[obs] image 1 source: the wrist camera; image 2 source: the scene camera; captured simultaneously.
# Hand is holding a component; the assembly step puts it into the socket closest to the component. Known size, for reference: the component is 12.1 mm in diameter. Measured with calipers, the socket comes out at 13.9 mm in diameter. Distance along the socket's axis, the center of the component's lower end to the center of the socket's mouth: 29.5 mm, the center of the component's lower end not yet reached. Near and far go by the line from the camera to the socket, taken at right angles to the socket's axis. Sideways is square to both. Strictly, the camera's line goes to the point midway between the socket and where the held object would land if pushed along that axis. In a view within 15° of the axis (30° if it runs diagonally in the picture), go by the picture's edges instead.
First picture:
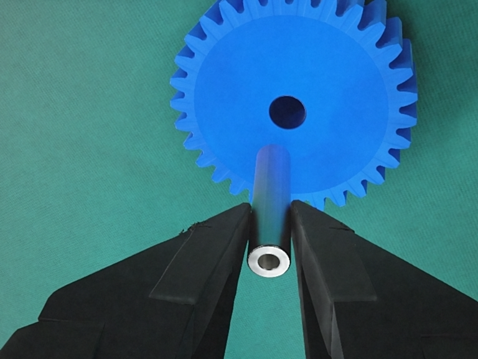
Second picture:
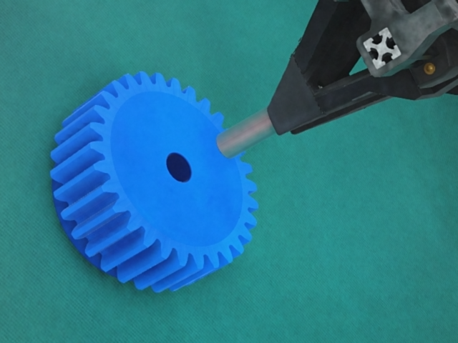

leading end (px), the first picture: (273, 158)
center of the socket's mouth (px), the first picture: (287, 112)
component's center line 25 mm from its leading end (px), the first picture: (271, 200)
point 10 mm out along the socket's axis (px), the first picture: (283, 124)
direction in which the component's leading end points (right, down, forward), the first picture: [0.08, -0.56, 0.82]
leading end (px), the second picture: (224, 146)
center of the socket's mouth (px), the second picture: (179, 167)
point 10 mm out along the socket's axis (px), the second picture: (193, 158)
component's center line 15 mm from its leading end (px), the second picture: (250, 131)
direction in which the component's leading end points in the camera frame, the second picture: [-0.75, 0.42, 0.51]
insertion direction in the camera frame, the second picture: [-0.66, 0.40, 0.64]
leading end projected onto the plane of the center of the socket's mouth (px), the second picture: (181, 173)
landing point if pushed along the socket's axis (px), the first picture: (286, 120)
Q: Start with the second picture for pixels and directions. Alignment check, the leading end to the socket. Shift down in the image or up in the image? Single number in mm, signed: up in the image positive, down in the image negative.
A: +3
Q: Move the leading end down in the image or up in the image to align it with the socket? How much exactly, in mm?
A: 3 mm up
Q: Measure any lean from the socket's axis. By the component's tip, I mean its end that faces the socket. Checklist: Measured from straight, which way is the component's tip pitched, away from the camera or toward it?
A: The tip is pitched 9° toward the camera.
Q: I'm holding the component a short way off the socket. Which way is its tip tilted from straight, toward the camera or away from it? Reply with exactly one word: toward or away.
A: toward
